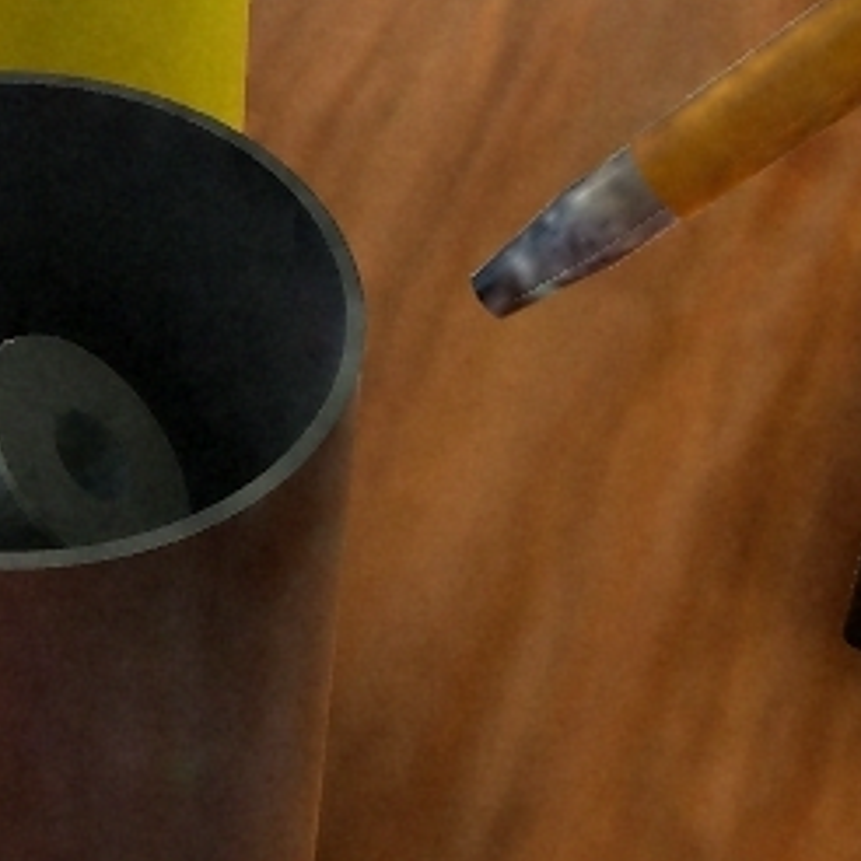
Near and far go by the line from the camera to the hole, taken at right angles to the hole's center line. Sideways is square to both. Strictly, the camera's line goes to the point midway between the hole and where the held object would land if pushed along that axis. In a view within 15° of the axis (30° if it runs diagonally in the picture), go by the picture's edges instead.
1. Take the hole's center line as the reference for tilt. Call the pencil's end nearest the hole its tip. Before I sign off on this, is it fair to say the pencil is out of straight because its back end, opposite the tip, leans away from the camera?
Yes
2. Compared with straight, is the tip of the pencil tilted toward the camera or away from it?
The tip is tilted 5° toward the camera.
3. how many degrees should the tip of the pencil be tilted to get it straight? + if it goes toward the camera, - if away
-5°
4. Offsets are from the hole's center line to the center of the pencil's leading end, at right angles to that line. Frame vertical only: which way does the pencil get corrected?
Toward the top
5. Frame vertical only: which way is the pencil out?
Toward the bottom
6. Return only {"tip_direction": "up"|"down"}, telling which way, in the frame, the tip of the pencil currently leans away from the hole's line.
{"tip_direction": "down"}
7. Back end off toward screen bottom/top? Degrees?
Toward screen top, 2°
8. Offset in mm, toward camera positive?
4.0 mm
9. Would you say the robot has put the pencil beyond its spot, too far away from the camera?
No
